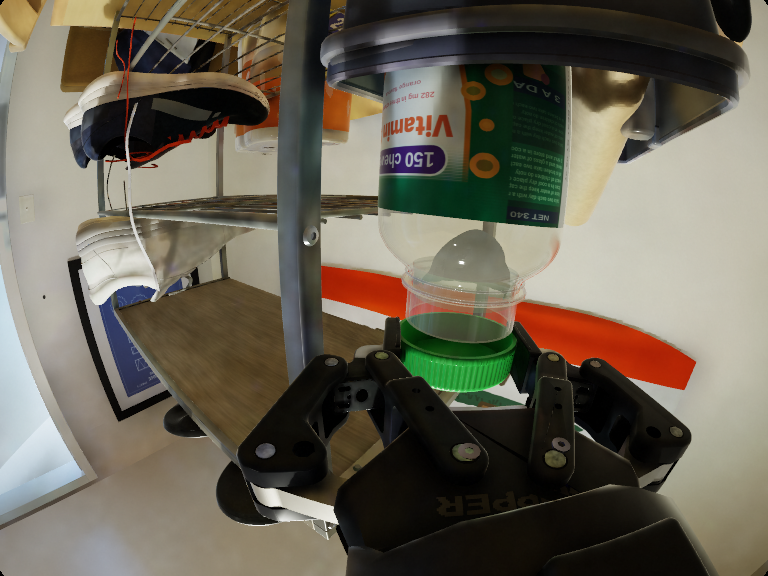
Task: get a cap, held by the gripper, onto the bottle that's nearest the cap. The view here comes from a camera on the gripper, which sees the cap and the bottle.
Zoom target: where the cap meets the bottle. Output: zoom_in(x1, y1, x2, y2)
zoom_in(370, 230, 550, 410)
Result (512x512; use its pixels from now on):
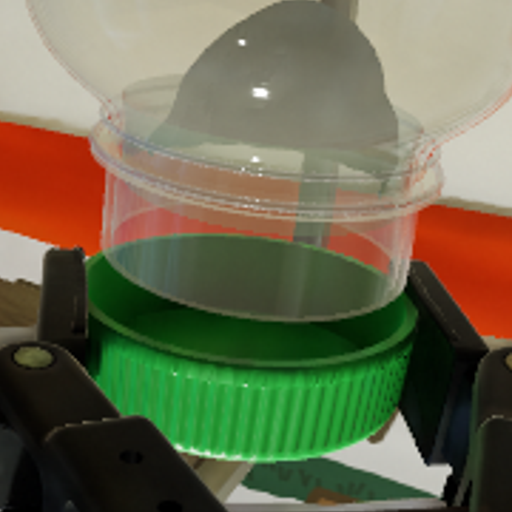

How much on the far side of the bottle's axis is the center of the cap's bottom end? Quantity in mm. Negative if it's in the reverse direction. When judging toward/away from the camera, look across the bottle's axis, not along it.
+3.7

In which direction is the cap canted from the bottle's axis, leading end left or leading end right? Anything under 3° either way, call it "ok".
ok

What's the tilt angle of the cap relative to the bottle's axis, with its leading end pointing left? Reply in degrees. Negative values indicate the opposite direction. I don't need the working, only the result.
+1

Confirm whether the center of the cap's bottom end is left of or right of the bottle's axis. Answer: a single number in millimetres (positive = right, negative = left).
-0.5

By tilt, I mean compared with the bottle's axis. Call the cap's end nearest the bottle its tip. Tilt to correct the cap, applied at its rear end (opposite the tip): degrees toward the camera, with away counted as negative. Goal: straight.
-3°
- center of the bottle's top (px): (254, 253)
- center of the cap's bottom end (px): (246, 288)
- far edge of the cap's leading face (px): (253, 234)
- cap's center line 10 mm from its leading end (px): (239, 342)
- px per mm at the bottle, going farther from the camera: 2.3
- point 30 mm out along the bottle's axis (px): (231, 410)
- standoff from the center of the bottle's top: 8.1 mm
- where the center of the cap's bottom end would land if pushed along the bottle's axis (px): (252, 244)
